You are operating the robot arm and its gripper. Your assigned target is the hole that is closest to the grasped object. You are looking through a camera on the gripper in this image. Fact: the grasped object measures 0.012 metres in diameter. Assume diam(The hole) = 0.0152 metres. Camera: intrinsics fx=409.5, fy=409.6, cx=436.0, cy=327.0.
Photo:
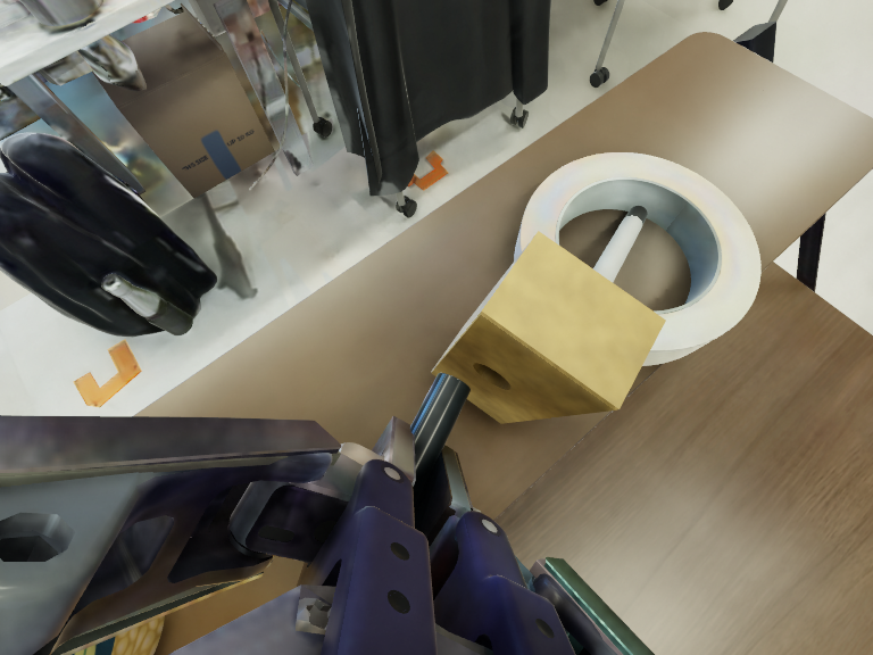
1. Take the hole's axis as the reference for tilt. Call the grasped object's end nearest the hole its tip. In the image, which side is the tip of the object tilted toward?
Left
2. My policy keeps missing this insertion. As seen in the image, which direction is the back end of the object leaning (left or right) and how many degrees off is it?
Right, 8 degrees
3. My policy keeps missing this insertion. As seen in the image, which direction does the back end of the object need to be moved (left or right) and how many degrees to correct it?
Left, 8 degrees
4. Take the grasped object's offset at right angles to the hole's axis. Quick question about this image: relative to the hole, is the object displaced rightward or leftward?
It's displaced leftward.
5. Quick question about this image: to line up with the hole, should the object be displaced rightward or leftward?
It should be displaced rightward.
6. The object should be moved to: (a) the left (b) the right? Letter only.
b
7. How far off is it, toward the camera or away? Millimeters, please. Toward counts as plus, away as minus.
+5 mm
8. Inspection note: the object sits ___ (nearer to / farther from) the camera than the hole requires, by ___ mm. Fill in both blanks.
Nearer to, 5 mm
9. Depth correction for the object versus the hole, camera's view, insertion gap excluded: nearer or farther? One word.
farther
